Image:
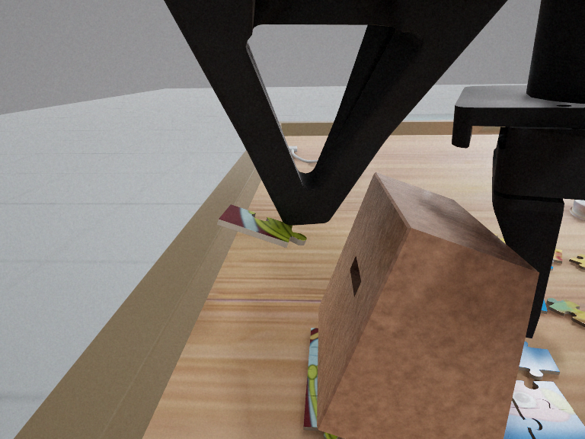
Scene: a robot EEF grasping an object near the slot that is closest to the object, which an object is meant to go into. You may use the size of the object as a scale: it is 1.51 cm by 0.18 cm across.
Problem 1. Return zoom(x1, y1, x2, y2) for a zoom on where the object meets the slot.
zoom(180, 160, 390, 370)
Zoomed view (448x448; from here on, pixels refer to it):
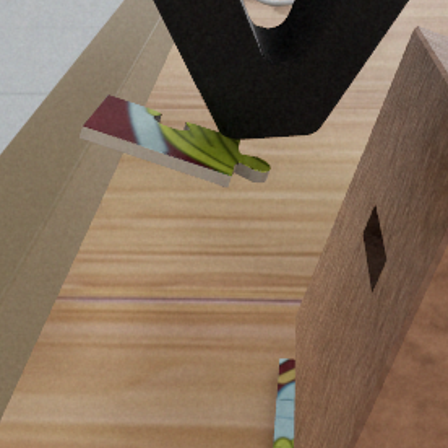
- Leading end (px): (268, 173)
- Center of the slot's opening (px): (373, 245)
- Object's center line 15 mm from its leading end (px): (164, 138)
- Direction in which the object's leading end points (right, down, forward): [0.95, 0.32, 0.03]
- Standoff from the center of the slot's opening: 17.1 mm
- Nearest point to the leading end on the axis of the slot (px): (257, 205)
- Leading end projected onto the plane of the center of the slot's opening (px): (385, 214)

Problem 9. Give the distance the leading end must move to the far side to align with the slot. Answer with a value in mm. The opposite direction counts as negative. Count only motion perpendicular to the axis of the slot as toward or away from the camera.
0.9
